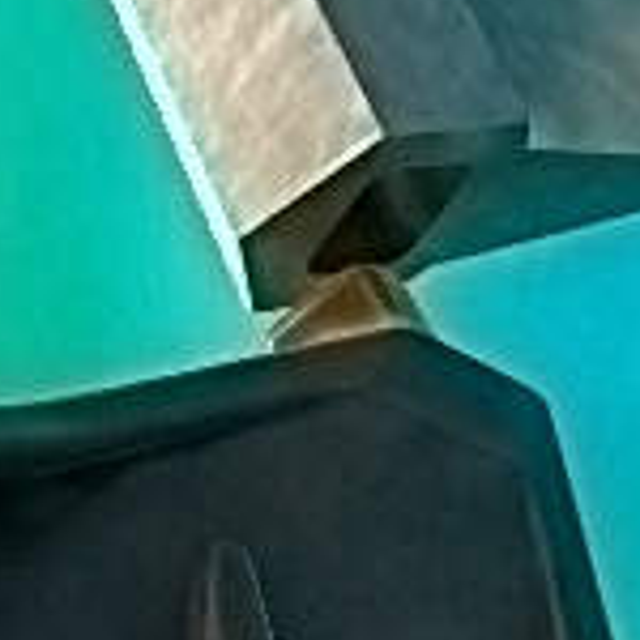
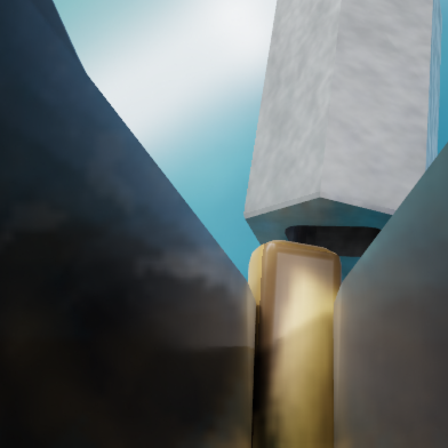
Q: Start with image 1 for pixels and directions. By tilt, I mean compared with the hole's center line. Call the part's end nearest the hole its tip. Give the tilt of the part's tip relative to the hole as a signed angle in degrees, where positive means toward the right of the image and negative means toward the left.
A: -6°
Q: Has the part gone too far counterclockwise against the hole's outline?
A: No
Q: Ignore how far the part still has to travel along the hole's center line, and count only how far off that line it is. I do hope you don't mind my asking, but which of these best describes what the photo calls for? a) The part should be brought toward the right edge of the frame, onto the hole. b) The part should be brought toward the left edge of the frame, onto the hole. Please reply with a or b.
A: a
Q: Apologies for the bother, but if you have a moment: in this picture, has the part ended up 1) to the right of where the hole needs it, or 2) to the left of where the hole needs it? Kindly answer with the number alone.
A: 2
